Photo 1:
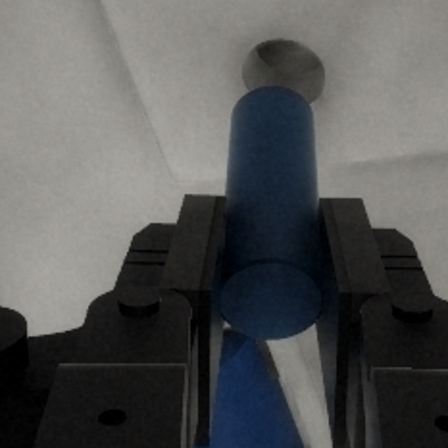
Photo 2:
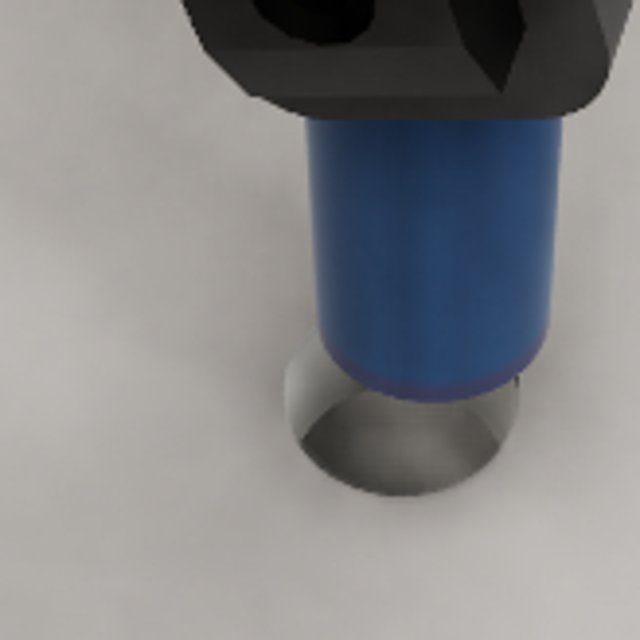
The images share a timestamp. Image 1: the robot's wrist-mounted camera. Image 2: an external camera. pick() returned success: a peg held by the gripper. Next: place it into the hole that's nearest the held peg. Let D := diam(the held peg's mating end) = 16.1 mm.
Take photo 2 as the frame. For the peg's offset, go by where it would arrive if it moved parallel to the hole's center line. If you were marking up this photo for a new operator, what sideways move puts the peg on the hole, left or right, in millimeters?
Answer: Left, 2.1 mm

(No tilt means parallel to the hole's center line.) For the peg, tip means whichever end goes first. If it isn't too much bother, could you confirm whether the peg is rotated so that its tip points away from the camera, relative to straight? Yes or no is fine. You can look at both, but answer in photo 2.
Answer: No

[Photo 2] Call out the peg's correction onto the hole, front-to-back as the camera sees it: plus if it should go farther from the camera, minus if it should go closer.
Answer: +0.9 mm

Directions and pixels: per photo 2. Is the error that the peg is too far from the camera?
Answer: No

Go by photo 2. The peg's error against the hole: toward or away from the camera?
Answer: Toward

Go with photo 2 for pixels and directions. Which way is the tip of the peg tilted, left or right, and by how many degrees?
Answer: Right, 2 degrees

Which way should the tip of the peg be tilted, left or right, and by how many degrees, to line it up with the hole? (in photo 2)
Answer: Left, 2 degrees
